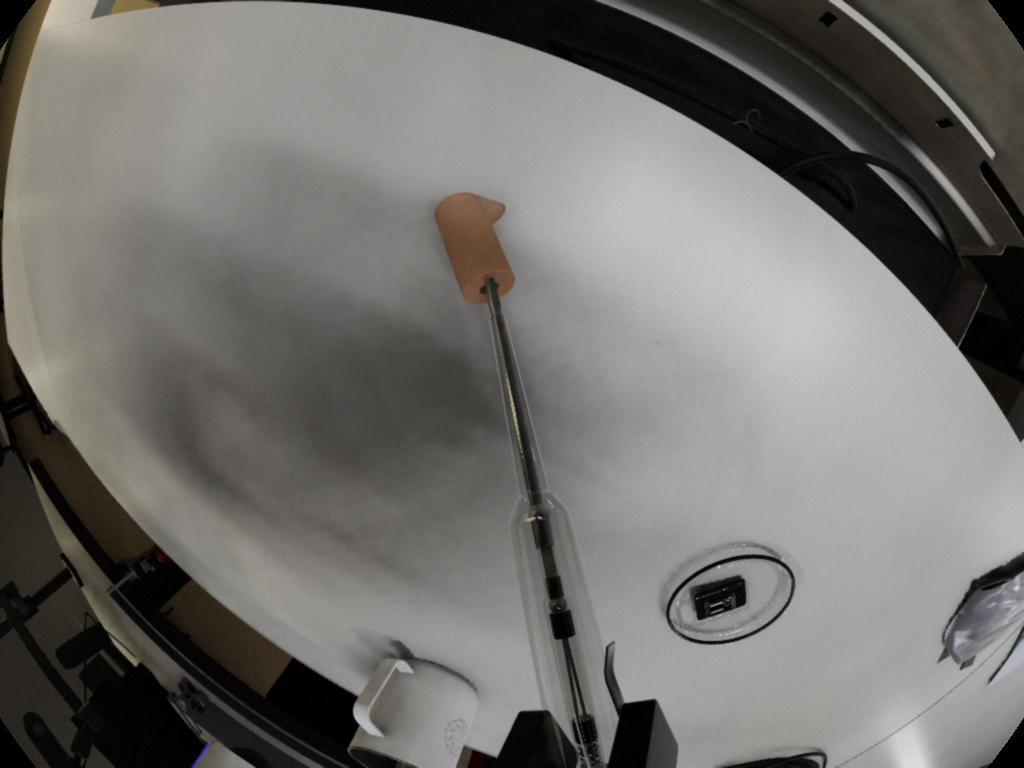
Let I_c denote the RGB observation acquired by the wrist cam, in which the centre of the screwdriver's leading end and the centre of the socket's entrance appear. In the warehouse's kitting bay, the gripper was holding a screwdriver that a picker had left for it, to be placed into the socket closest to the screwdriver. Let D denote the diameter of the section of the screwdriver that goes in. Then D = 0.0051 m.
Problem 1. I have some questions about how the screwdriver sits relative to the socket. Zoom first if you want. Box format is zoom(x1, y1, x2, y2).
zoom(410, 220, 570, 380)
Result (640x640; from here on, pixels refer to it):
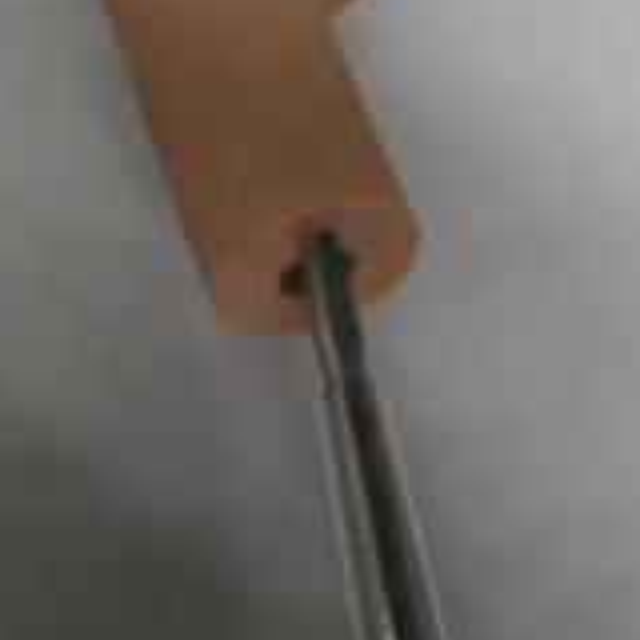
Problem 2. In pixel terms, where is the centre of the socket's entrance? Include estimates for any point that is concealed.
[317, 273]
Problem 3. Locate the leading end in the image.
[315, 235]
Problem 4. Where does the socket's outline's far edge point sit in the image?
[324, 292]
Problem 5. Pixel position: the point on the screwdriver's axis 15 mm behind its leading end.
[353, 408]
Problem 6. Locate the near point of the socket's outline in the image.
[309, 253]
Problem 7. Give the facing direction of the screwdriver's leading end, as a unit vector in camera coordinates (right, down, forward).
[-0.19, -0.89, 0.41]
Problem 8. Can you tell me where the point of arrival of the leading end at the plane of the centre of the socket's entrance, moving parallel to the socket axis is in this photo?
[309, 218]
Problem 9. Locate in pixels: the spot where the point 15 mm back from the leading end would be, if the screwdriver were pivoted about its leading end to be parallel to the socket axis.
[386, 412]
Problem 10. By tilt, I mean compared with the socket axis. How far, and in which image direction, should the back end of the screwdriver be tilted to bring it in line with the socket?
7° to the right
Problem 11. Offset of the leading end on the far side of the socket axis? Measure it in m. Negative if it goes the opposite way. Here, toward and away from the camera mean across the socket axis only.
-0.0076
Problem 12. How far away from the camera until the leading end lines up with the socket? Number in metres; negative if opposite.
0.0076
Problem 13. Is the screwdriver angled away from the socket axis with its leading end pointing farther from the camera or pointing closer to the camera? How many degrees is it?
8° farther
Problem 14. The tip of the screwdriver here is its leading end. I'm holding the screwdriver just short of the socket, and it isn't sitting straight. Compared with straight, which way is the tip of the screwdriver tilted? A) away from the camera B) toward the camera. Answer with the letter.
A
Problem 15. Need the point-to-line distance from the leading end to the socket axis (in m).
0.0076
